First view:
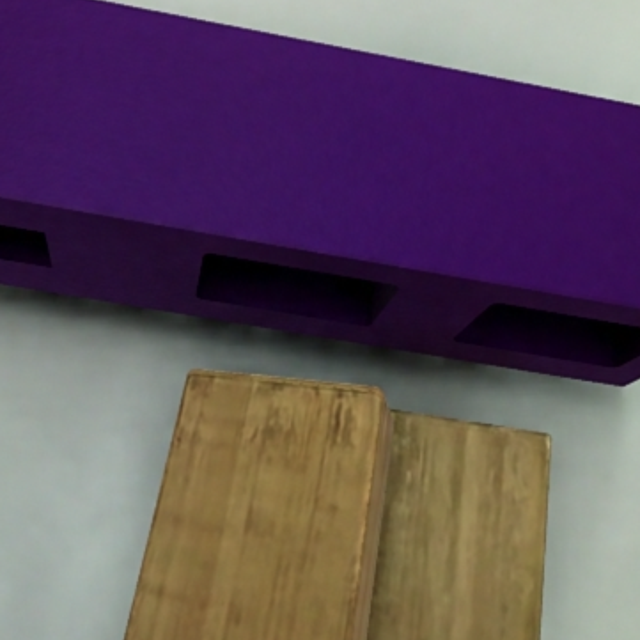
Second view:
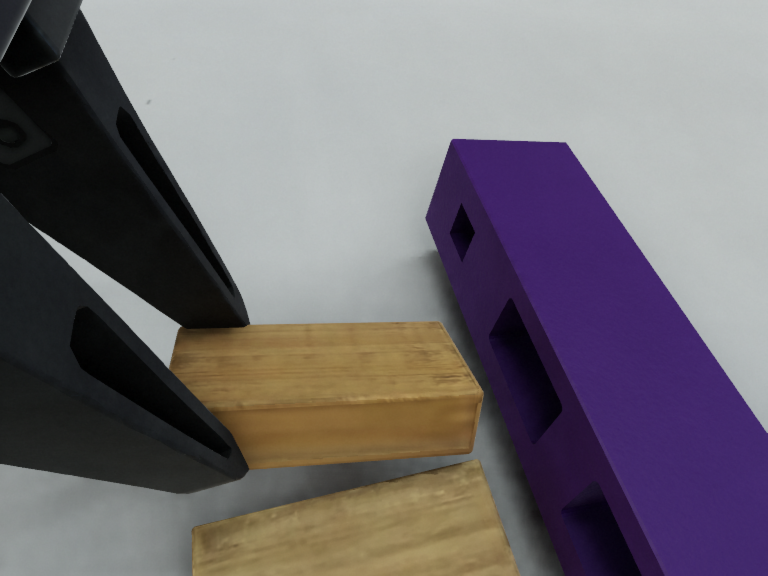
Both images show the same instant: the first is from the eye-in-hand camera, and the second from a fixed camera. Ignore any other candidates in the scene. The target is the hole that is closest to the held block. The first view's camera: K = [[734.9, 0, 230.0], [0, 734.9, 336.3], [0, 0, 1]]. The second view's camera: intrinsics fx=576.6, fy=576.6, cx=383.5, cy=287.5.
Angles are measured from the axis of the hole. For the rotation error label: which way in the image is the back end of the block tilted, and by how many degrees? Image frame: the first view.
Left, 5°
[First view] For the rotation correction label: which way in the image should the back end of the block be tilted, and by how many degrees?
Right, 5°
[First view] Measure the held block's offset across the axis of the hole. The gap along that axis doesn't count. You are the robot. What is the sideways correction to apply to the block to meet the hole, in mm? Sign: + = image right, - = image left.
-1.6 mm
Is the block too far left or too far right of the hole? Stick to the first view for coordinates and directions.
right
